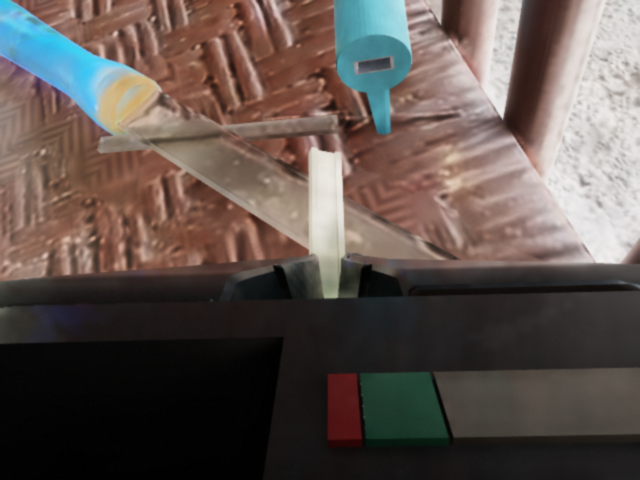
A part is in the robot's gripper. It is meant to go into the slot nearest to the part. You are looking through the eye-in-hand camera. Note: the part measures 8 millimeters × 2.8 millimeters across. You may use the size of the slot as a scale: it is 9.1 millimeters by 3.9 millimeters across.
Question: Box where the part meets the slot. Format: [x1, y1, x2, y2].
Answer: [160, 40, 460, 340]
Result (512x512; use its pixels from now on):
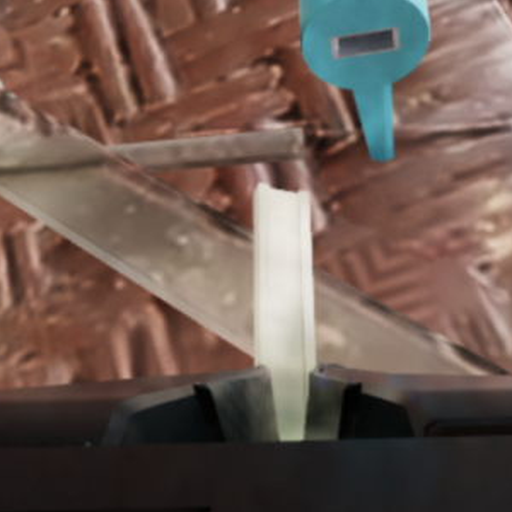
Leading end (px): (281, 192)
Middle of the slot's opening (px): (365, 43)
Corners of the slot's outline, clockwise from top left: (335, 38), (392, 29), (394, 47), (338, 57)
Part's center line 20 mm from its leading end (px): (283, 307)
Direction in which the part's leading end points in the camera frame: [-0.01, -0.89, 0.46]
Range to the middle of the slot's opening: 15.7 cm
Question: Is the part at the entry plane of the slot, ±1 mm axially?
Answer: No
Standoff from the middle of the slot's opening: 26.7 mm
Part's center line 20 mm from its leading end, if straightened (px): (283, 304)
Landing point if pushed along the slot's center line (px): (278, 66)
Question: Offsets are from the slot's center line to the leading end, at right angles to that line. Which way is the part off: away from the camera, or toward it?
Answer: away
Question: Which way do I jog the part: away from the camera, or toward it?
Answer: toward
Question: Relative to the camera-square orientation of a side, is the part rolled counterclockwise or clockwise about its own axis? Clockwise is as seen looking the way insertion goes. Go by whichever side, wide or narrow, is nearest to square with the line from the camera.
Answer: Clockwise
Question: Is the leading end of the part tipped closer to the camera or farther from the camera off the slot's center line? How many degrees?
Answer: 2° closer
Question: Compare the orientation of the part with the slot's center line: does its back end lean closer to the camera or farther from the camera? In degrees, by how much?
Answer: 2° farther
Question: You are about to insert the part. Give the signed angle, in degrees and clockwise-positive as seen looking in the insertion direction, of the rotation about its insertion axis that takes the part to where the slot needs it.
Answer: -29°
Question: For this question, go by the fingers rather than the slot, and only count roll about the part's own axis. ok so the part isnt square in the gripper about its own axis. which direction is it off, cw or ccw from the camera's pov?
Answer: cw
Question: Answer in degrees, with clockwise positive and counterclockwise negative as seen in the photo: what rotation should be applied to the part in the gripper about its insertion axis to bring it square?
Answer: -20°
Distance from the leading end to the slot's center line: 14.8 mm
